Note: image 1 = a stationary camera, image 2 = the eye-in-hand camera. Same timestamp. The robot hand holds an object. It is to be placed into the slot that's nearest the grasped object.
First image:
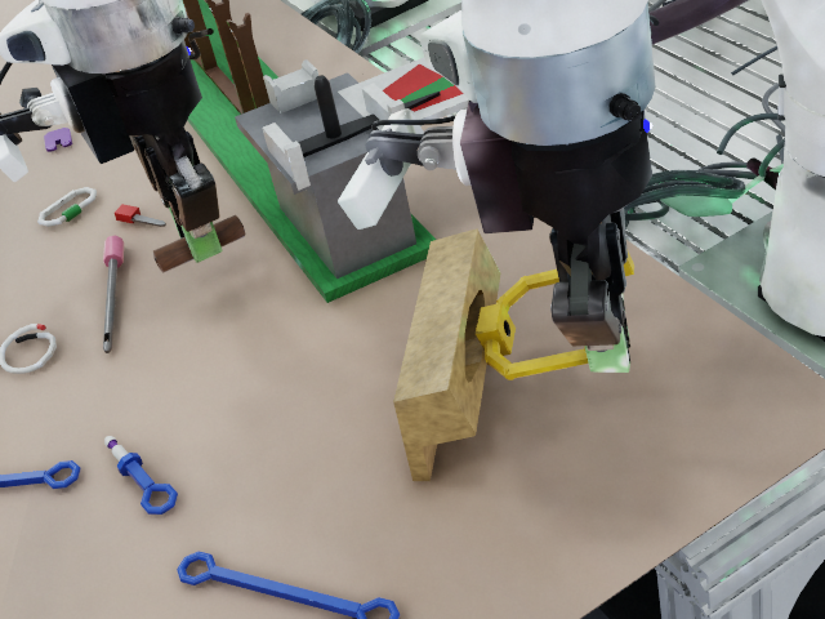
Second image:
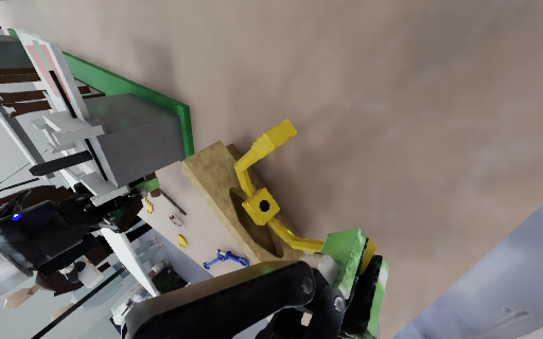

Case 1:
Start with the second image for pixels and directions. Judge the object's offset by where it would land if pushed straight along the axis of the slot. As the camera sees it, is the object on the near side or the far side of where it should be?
the far side
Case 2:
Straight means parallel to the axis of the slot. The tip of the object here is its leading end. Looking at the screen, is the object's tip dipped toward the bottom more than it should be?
No
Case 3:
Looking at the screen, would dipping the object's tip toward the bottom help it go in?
Yes
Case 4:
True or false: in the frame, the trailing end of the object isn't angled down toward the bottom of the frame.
False
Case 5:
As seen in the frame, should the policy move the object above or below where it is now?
Below
